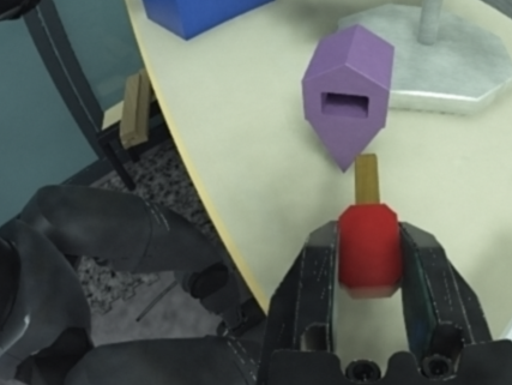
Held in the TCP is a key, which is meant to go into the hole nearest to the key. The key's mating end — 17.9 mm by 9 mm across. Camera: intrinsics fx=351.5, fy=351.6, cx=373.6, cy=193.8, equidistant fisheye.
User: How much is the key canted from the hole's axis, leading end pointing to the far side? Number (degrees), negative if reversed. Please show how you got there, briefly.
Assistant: Leading end at (365, 155)
50 mm back along its center line: (370, 264)
If it were straight, that would be at (349, 266)
The difference has a component of 4.8 px to the near side
At about 1.31 px/mm, that's 4.8 / 1.31 = 3.7 mm
Its tail end leans asin(3.7 / 50) = 4° that way, so its leading end points to the far side
Final answer: 4
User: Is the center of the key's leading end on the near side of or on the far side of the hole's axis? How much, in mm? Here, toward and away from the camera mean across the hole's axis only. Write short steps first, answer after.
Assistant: Leading end at (365, 155), hole at (344, 105)
Gap along the axis ≈ 33.5 mm
Pushed straight in, it lands at (373, 104)
Its miss has a component of 6.9 px to the near side
Scale that way ≈ 1.6 px/mm
Offset = 6.9 / 1.6 = 4.3 mm
Final answer: Near side, 4.3 mm
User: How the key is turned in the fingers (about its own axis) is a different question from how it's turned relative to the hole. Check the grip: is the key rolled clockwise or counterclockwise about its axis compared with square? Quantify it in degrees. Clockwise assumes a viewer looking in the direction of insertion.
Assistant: Counterclockwise, 6°
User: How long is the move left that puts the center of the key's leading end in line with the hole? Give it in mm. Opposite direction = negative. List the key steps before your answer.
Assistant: Leading end at (365, 155), hole at (344, 105)
Gap along the axis ≈ 33.5 mm
Pushed straight in, it lands at (373, 104)
Its miss has a component of 28.3 px right
Scale that way ≈ 2.09 px/mm
Offset = 28.3 / 2.09 = 13.5 mm
Final answer: 13.5
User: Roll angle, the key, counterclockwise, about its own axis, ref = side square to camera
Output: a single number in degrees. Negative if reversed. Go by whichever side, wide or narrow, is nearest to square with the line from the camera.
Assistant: 1
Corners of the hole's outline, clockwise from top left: (320, 91), (369, 96), (367, 119), (321, 114)
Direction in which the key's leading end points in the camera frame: [-0.04, -0.77, 0.64]
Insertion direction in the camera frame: [0.10, -0.80, 0.60]
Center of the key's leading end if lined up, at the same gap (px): (332, 155)
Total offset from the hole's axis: 14.3 mm
